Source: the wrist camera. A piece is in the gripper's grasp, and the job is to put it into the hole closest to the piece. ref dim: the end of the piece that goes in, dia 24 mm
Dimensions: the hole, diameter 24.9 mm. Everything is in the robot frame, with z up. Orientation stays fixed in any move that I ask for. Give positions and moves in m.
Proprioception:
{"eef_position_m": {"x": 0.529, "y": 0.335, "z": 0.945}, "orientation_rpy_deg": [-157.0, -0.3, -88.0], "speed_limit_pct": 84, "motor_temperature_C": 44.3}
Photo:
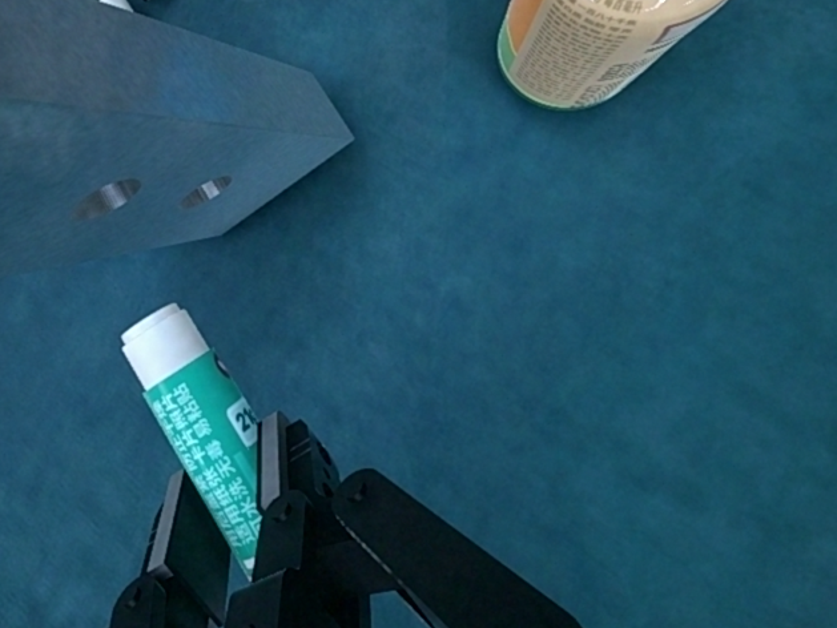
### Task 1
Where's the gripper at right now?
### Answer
{"x": 0.529, "y": 0.335, "z": 0.945}
